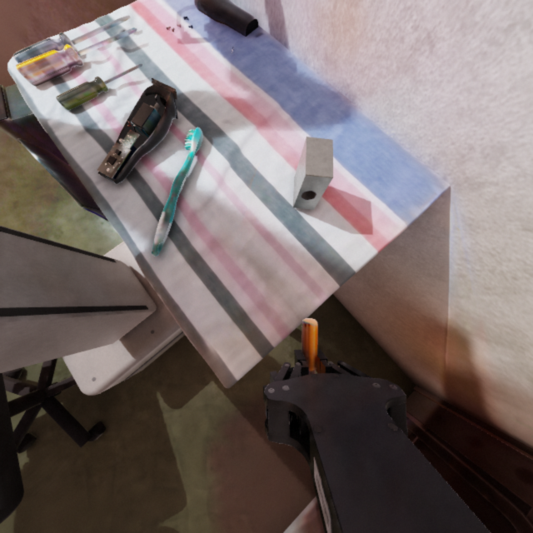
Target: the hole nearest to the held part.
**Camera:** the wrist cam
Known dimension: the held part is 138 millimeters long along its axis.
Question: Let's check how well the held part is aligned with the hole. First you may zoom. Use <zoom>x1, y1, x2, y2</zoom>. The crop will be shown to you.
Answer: <zoom>230, 130, 460, 360</zoom>
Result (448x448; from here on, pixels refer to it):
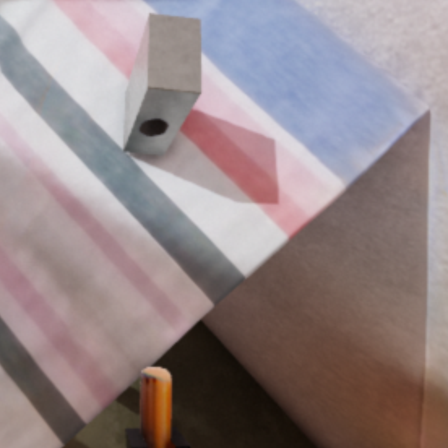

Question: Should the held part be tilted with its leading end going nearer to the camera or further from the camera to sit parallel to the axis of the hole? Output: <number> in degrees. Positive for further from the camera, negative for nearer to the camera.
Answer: 15.2

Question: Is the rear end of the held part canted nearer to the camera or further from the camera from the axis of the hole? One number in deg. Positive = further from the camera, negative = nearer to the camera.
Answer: 15.2

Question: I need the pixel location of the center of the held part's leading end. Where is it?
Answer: (155, 368)

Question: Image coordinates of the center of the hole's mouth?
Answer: (153, 127)

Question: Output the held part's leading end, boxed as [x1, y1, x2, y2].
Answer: [142, 364, 169, 373]

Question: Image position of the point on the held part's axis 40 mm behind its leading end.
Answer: (155, 446)

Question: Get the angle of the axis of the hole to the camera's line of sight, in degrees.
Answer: 55.1°

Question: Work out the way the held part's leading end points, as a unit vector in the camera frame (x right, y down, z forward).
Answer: [-0.01, -1.00, -0.04]

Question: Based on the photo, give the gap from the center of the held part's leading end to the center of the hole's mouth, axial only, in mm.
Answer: 135.4 mm

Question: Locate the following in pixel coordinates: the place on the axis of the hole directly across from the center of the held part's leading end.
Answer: (148, 368)
